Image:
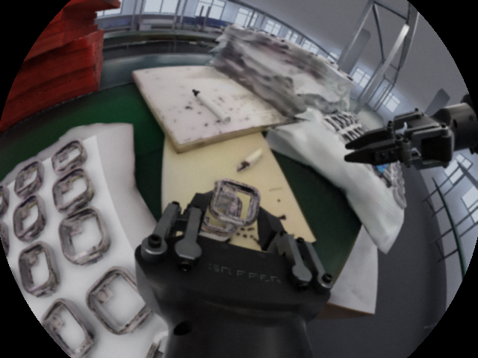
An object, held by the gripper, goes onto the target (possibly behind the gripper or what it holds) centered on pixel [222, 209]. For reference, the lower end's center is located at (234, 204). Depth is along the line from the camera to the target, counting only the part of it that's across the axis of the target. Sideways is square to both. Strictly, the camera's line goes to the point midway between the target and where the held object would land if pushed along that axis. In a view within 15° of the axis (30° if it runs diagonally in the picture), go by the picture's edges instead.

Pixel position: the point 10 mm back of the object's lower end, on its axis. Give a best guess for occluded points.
(236, 200)
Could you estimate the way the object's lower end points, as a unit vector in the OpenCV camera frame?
[-0.25, 0.47, 0.85]
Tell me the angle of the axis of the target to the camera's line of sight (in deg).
31 degrees
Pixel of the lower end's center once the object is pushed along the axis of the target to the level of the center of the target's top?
(231, 208)
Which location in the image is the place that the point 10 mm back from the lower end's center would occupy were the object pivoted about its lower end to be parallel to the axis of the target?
(237, 198)
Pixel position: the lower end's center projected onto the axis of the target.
(224, 205)
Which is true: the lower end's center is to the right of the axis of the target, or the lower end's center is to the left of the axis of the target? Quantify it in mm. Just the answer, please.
Right, 8.5 mm
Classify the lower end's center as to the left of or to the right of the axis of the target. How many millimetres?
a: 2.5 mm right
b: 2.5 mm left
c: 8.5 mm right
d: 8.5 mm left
c
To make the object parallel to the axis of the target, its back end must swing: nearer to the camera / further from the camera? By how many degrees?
Further, 11 degrees
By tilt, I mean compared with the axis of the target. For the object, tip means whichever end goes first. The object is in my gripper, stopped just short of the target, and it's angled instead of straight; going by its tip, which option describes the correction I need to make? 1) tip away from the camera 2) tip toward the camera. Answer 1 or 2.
2
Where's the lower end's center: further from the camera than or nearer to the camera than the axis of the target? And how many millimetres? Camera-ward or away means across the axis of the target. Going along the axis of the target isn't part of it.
Further, 7.1 mm
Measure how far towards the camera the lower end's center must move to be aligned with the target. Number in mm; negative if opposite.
7.1
